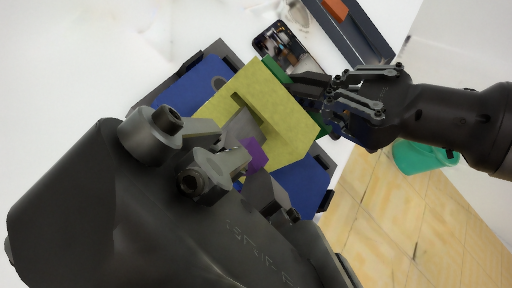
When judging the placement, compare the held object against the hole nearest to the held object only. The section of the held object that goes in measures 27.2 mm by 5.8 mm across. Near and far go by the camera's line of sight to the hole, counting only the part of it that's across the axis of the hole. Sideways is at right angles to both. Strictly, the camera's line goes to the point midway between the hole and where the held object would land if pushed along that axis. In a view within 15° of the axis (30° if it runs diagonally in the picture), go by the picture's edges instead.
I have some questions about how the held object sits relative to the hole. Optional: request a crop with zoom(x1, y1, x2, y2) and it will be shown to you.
zoom(200, 60, 310, 170)
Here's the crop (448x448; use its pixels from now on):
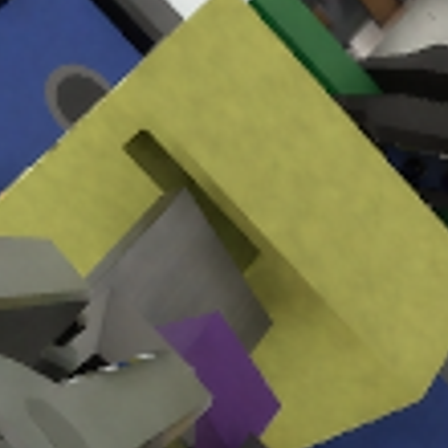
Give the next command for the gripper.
Swing the held object's rear end 2° away from the viewer, pivoting on its leading end. Roll it 14° anticlockwise, as seen from its rear end. Shift the held object 8.3 mm to the left and 3.8 mm toward the viewer. Then push it straight in.
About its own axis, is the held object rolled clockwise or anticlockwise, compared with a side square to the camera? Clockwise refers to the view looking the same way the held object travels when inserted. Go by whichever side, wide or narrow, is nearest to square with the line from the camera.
Clockwise
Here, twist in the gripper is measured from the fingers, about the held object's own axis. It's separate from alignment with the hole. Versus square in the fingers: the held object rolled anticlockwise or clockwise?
Clockwise
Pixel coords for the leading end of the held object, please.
(219, 259)
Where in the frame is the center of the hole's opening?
(195, 204)
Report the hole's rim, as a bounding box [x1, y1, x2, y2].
[120, 126, 271, 279]
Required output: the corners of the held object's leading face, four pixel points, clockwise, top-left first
(160, 193), (186, 184), (276, 323), (250, 329)
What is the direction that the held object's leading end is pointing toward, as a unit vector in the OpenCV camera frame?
[0.47, -0.61, 0.64]
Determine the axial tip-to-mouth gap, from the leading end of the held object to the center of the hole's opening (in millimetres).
2.1
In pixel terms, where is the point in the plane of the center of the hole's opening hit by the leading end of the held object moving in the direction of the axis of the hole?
(226, 251)
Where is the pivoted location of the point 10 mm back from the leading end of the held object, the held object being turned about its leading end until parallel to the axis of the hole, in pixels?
(188, 297)
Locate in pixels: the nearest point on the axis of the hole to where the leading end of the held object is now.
(189, 212)
